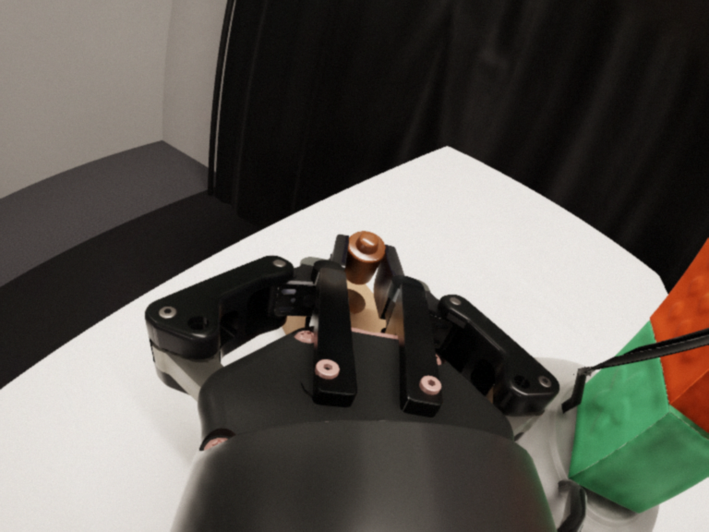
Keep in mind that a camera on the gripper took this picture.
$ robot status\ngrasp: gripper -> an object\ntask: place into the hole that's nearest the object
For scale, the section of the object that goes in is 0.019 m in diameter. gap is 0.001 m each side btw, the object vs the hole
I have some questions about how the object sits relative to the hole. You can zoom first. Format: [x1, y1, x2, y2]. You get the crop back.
[270, 210, 400, 340]
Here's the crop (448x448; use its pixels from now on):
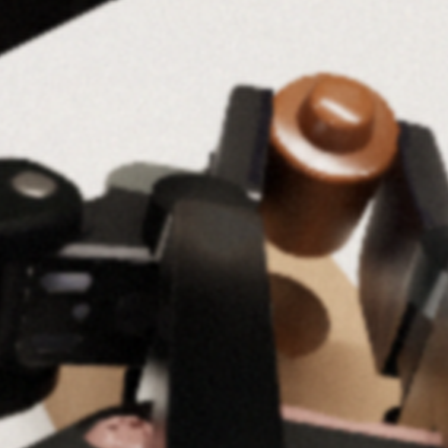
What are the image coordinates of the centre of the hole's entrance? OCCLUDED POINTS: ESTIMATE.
(271, 313)
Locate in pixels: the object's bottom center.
(304, 214)
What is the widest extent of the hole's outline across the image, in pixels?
122 px
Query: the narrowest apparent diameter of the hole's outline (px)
84 px
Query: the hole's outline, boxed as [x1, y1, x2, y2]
[211, 270, 330, 358]
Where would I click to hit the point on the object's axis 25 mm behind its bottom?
(336, 120)
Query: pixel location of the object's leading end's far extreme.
(318, 173)
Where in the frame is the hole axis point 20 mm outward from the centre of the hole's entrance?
(300, 228)
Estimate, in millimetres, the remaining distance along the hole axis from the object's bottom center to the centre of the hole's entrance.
23.0 mm
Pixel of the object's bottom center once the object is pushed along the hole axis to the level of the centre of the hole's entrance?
(270, 313)
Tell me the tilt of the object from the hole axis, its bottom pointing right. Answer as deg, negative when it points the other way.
0
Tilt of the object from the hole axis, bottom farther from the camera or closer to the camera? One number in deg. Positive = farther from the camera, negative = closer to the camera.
17
